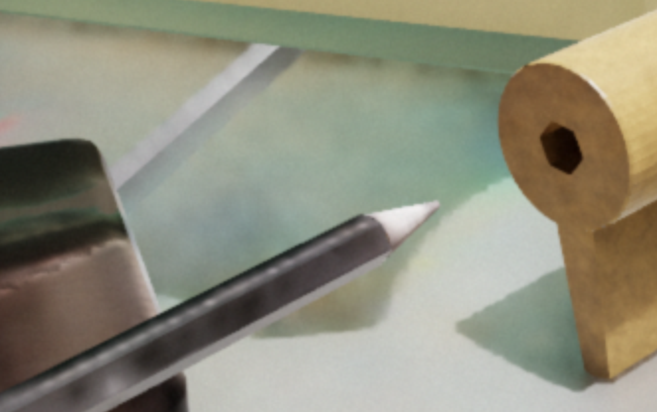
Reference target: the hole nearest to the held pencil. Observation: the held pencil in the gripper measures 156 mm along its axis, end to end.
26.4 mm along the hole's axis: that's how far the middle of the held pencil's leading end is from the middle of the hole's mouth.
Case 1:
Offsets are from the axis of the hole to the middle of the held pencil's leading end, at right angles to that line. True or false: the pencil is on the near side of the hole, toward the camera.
True
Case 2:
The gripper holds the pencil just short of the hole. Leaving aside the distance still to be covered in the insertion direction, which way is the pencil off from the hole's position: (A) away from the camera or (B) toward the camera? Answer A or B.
B
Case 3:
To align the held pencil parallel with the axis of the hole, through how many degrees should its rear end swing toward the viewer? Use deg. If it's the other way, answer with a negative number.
-1.9
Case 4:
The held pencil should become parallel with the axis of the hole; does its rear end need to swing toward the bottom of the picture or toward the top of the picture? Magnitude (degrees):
Up, 1.4°
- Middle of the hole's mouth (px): (561, 147)
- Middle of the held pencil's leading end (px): (437, 204)
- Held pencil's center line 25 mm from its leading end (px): (302, 274)
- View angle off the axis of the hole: 48.1°
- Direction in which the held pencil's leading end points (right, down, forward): [0.70, -0.33, 0.63]
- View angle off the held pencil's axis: 51.3°
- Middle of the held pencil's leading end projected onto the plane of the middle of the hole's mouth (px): (566, 143)
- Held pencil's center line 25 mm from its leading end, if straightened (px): (297, 271)
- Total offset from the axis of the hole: 1.5 mm
